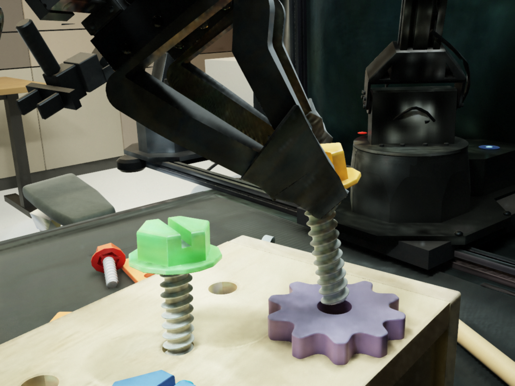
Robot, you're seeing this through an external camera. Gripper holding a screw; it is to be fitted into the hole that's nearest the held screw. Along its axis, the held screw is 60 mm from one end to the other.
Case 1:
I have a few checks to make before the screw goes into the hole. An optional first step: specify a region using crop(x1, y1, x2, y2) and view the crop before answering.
crop(260, 180, 430, 350)
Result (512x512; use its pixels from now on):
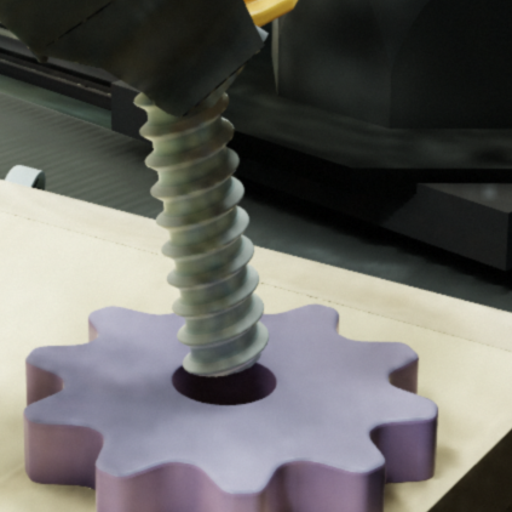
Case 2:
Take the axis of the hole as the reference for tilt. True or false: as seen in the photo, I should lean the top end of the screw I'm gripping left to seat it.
False
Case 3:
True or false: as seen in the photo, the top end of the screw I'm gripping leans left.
True
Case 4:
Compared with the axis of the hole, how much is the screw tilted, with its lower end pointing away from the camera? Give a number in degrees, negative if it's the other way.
-1
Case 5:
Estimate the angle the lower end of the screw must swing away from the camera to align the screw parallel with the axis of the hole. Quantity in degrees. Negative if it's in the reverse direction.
1
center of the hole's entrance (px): (224,379)
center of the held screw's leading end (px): (224,362)
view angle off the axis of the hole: 62°
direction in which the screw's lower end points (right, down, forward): [0.19, 0.95, 0.25]
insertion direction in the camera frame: [0.04, 0.96, 0.29]
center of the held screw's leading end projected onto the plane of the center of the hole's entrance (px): (223,378)
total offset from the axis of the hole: 0.3 mm
